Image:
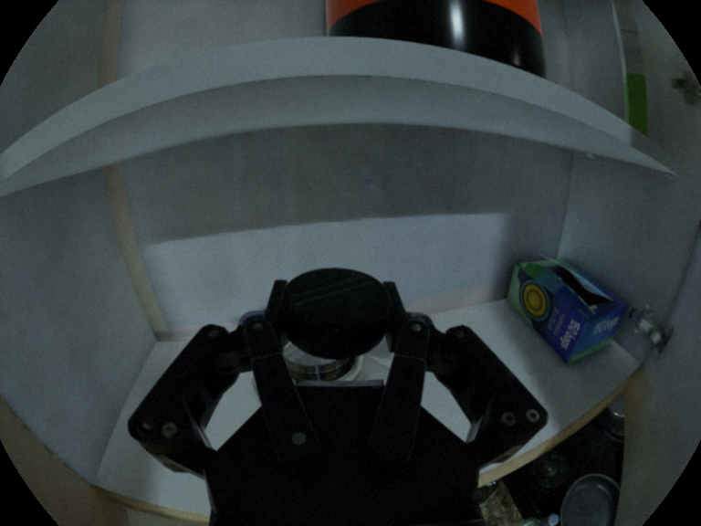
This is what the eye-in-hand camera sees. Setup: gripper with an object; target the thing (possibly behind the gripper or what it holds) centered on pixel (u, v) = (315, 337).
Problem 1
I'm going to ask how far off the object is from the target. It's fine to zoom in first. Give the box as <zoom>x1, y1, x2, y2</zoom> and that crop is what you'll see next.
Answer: <zoom>210, 240, 420, 450</zoom>
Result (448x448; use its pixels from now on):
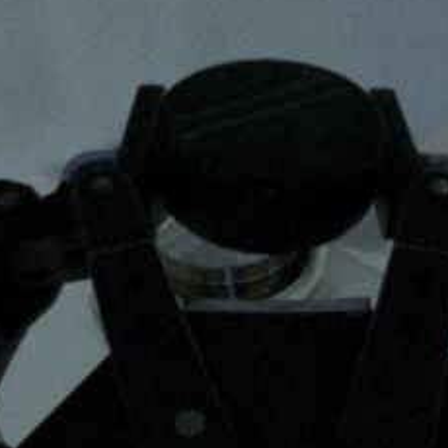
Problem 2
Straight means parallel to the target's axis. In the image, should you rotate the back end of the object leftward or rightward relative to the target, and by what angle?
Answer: Leftward, 4°
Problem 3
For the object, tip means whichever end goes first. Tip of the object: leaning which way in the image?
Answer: Left
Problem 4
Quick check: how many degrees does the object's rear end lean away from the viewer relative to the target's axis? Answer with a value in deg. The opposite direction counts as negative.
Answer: -3
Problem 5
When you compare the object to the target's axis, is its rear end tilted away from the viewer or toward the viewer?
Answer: toward
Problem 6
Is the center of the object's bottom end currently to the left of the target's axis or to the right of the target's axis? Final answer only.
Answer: right
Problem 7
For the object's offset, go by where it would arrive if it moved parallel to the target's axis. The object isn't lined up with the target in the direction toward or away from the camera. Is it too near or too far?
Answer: Too near
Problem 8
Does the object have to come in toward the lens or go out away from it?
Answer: out
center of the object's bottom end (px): (267, 176)
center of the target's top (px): (224, 208)
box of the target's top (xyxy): [137, 156, 314, 272]
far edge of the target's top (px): (221, 157)
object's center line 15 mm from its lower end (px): (268, 127)
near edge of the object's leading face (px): (280, 256)
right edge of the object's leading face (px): (372, 169)
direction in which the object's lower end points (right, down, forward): [-0.05, 0.89, 0.46]
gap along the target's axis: 14 mm
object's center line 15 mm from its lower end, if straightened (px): (263, 126)
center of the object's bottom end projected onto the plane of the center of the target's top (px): (270, 218)
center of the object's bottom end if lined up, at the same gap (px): (218, 166)
